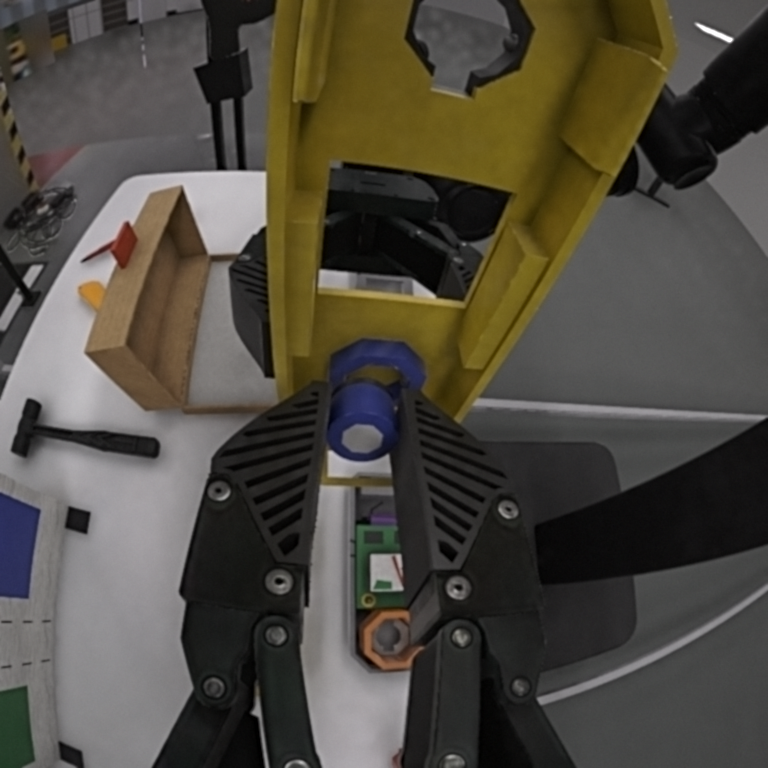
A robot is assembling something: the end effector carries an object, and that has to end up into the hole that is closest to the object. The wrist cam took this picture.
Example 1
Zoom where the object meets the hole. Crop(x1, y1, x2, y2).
crop(270, 290, 460, 480)
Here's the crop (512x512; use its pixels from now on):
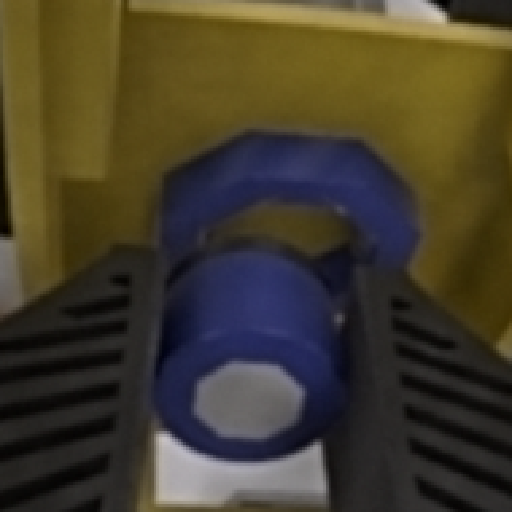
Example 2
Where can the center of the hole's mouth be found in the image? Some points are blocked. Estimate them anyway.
(284, 259)
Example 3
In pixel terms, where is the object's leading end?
(246, 293)
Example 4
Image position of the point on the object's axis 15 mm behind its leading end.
(248, 374)
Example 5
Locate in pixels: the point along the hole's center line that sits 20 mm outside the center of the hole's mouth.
(291, 387)
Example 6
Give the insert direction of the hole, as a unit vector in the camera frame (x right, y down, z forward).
[-0.05, -0.83, 0.56]
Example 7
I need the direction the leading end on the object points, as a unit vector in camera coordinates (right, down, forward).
[-0.05, -0.60, 0.80]
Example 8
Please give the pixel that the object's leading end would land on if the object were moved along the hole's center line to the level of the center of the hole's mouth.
(245, 227)
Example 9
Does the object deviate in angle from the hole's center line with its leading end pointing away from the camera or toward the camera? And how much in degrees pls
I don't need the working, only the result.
Away, 18.9 degrees
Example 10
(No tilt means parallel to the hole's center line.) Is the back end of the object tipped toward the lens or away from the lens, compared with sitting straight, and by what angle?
Toward the lens, 18.9°
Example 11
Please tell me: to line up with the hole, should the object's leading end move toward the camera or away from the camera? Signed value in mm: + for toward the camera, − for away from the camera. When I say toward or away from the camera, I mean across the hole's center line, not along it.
-8
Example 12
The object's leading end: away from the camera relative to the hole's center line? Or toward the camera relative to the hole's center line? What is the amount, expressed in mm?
Toward, 8 mm
